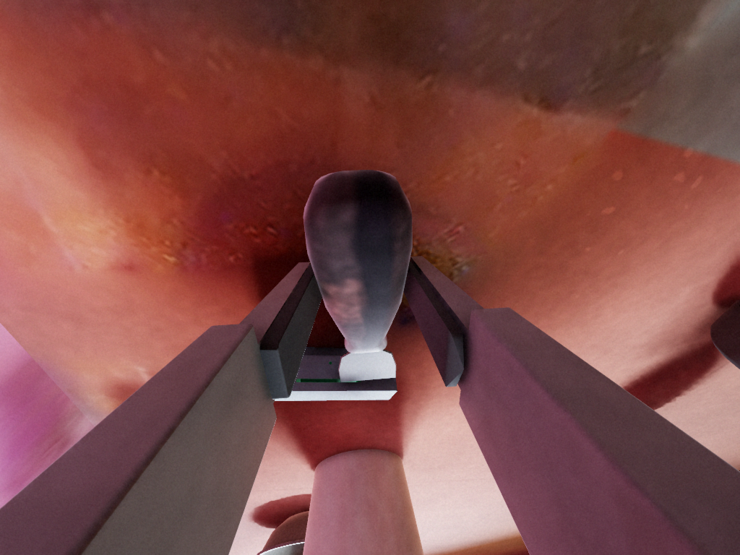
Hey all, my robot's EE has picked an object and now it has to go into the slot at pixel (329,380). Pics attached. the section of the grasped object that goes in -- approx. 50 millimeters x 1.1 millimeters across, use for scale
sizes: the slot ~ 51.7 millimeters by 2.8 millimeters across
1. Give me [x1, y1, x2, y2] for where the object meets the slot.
[210, 160, 500, 450]
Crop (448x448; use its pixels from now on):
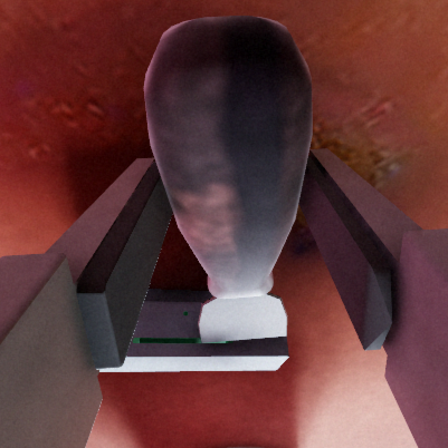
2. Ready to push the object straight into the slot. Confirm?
Not yet. Swing the object's rear end 8.9 deg right and 8.6 deg to the far side, pivoting on its leading end. Move the object 32.2 mm left and 11.0 mm to the near side. Then push it straight in.
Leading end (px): (244, 338)
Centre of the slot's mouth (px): (184, 340)
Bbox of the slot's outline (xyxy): [137, 338, 228, 343]
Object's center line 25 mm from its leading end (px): (243, 327)
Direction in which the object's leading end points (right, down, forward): [0.01, 0.59, 0.81]
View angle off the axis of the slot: 17.2 deg
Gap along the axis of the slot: 7.2 mm
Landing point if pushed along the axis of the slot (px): (241, 342)
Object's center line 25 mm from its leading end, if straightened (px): (252, 323)
